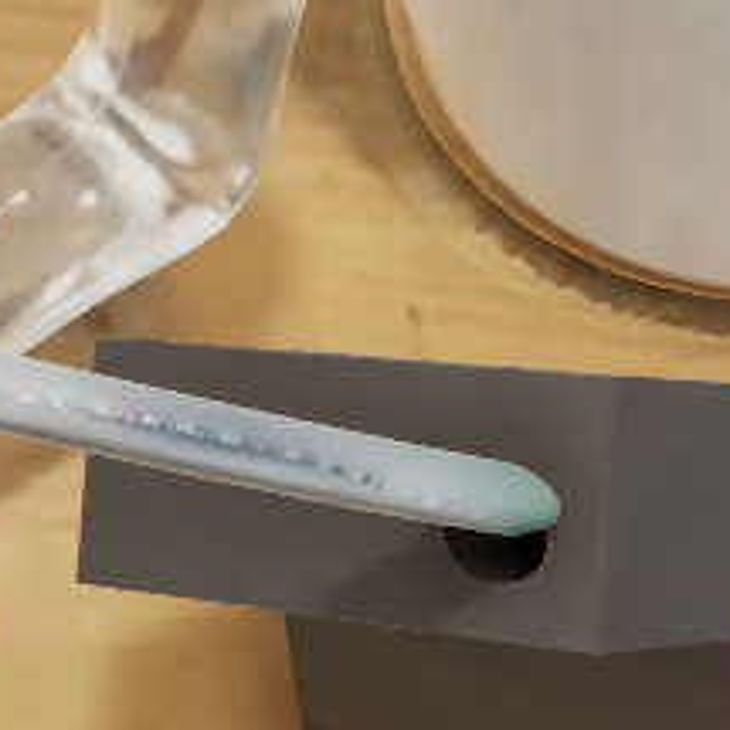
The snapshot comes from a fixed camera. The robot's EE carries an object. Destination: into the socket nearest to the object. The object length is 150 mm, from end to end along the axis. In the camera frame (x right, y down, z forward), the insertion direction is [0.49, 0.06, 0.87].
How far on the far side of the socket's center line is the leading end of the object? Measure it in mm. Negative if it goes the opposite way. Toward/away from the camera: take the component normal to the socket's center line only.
-4.1

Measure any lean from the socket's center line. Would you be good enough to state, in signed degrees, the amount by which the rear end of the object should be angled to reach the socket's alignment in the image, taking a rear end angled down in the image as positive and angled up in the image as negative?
+8°

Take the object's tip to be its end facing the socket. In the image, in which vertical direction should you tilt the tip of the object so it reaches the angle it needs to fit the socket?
Up

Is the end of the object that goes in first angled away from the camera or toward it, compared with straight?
toward

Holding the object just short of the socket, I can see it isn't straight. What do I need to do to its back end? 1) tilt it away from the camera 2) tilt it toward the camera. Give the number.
2

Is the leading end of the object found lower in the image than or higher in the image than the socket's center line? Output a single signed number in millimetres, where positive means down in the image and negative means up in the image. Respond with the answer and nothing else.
-1.9
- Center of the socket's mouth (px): [494, 535]
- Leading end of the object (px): [533, 505]
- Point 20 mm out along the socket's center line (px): [301, 541]
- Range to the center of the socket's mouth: 17.6 cm
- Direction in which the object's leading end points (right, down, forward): [0.55, 0.19, 0.81]
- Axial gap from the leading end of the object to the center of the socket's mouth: 1.6 mm
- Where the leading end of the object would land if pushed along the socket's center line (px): [547, 505]
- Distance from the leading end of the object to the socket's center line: 4.5 mm
